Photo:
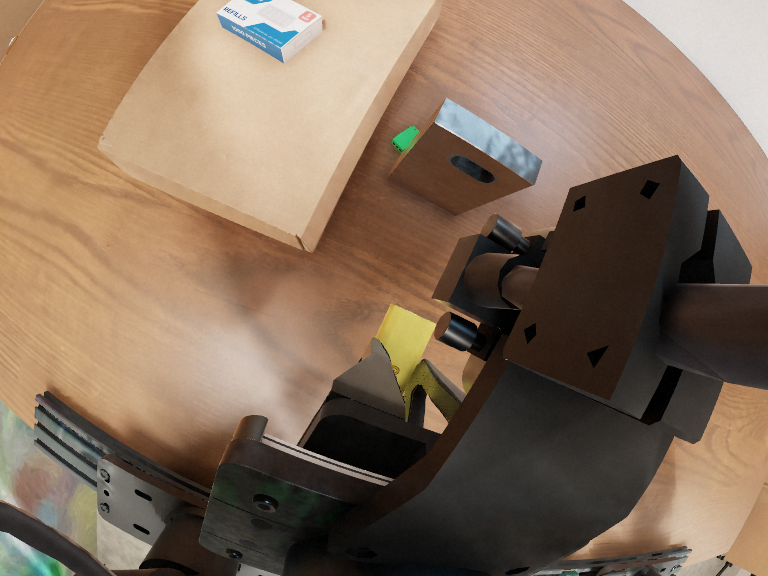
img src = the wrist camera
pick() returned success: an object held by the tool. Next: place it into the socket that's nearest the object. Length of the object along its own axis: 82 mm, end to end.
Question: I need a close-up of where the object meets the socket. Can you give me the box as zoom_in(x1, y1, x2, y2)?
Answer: zoom_in(300, 90, 610, 400)
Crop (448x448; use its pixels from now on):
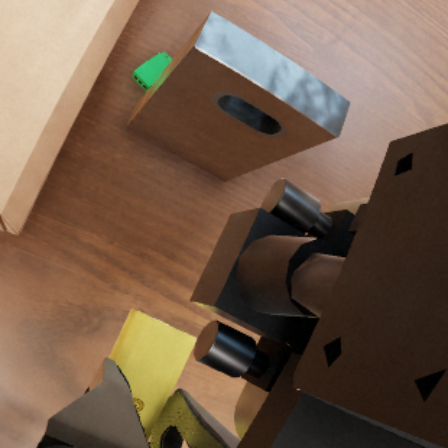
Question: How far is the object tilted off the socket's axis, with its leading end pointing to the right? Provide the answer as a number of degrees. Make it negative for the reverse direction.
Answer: 0
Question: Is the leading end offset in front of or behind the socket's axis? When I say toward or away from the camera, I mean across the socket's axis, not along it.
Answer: In front
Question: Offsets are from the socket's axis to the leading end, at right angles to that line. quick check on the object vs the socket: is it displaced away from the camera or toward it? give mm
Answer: toward the camera, 8 mm
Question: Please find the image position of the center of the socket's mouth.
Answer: (249, 115)
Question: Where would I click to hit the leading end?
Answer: (164, 323)
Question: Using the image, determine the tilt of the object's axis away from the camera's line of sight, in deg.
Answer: 89
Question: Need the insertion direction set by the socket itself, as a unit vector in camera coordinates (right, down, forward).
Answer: [0.42, -0.91, 0.06]
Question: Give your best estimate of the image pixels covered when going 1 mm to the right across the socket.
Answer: 2.6
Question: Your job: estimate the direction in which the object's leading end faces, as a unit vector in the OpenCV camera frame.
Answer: [0.42, -0.90, 0.05]
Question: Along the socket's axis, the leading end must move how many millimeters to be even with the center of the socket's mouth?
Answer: 86 mm
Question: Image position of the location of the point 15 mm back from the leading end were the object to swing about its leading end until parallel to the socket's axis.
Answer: (145, 364)
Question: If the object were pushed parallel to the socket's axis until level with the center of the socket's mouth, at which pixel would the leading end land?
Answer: (257, 108)
